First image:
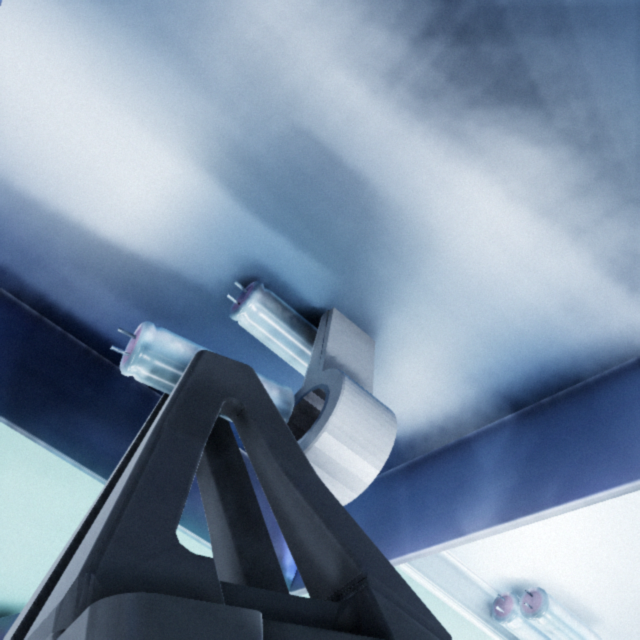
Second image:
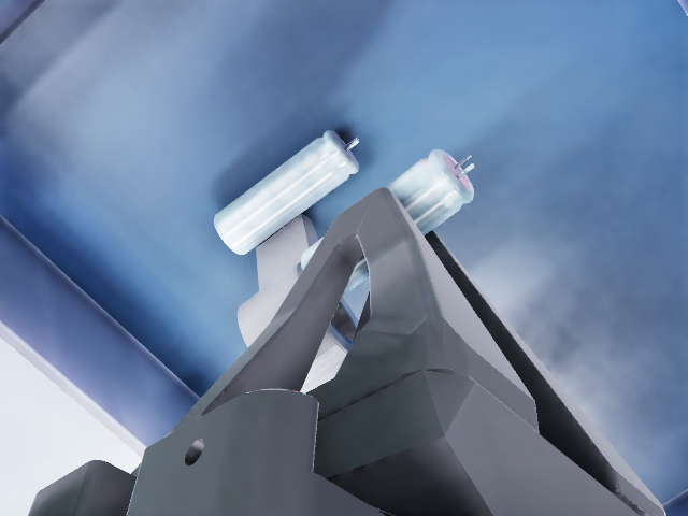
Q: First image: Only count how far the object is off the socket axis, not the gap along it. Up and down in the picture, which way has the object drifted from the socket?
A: Down
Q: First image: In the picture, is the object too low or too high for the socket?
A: It's too low in the picture.
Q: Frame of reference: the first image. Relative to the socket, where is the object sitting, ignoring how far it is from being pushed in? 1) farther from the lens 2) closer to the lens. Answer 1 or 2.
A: 1
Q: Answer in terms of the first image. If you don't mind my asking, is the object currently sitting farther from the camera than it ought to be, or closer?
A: farther
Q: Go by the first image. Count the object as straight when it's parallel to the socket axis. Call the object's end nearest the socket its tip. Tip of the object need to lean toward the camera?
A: Yes
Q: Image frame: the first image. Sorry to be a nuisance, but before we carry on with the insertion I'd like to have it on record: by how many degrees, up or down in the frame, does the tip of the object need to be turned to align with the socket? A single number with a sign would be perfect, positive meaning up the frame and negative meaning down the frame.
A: -11°
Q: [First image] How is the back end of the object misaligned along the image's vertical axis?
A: Tilted down
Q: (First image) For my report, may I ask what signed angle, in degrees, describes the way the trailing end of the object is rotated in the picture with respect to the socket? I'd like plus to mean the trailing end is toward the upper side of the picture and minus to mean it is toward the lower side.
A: -11°
